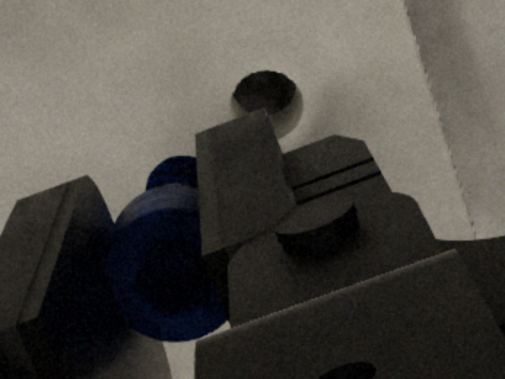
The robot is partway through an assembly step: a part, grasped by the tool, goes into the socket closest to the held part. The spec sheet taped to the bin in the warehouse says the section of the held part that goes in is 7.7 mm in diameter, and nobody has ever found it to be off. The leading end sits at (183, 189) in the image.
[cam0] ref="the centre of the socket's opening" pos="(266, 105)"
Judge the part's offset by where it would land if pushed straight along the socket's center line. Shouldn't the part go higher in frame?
Yes
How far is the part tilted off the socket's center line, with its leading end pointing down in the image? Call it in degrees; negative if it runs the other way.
0.6
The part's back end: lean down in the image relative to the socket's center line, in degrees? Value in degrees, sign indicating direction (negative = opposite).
-0.6
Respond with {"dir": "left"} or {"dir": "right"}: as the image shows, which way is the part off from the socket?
{"dir": "left"}
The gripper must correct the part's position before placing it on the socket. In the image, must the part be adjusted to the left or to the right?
To the right
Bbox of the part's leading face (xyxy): [146, 153, 220, 225]
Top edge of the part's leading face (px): (183, 152)
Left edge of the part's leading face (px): (145, 189)
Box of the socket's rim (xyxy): [231, 71, 302, 139]
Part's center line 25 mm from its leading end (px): (174, 271)
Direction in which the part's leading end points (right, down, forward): [0.04, -0.20, 0.98]
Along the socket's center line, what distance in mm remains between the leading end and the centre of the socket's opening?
Unclear when looking along the axis: probably 18 to 37 mm. A look from the side would help.
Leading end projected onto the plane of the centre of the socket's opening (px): (190, 114)
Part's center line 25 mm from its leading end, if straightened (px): (175, 274)
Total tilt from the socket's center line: 0.6°
